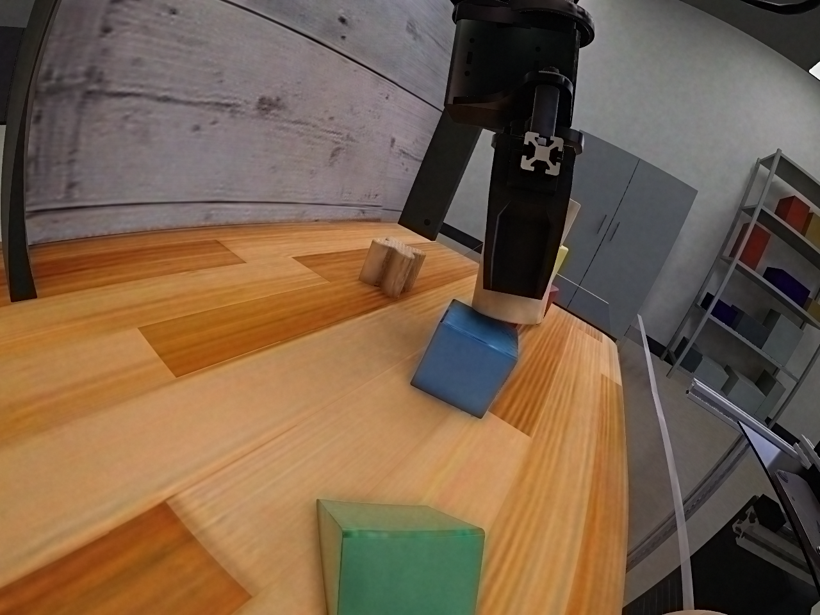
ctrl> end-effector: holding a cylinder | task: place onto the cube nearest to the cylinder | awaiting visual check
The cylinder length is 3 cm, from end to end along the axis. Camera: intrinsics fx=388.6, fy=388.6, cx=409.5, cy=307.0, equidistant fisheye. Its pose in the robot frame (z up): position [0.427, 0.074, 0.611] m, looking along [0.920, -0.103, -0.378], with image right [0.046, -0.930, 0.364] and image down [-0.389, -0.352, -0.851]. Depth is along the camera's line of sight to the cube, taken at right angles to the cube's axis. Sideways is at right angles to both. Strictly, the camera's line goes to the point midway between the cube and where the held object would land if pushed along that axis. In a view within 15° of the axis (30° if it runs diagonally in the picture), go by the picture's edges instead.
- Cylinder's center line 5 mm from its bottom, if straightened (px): [512, 302]

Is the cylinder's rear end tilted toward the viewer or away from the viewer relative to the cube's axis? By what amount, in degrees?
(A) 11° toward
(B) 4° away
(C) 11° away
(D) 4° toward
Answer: B

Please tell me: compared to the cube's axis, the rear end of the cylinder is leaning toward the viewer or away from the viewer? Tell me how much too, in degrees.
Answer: 4° away

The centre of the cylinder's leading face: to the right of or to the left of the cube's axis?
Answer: Right
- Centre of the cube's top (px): [483, 325]
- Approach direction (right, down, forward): [-0.36, 0.85, 0.38]

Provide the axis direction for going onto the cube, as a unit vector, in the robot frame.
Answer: [0.00, 0.00, -1.00]

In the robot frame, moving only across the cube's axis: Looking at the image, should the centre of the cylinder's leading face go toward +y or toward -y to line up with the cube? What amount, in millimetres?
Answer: 9.4 mm +y

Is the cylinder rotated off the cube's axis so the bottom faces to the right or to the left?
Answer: Right

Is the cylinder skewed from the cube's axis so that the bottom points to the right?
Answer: Yes
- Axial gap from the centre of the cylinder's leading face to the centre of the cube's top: 4.9 mm

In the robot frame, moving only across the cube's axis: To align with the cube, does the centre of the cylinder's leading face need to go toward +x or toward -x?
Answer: -x

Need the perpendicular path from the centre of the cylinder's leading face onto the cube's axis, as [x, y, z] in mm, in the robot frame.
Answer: [-9.5, 9.4, 0.0]
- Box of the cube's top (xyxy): [439, 297, 519, 360]
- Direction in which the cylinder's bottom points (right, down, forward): [-0.16, 0.95, 0.25]
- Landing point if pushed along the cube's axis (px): [501, 323]
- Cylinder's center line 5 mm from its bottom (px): [509, 301]

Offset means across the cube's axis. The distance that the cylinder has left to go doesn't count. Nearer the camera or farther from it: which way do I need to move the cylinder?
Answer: Nearer the camera.

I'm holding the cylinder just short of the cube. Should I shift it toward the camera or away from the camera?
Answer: I should shift it toward the camera.
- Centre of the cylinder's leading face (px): [506, 313]
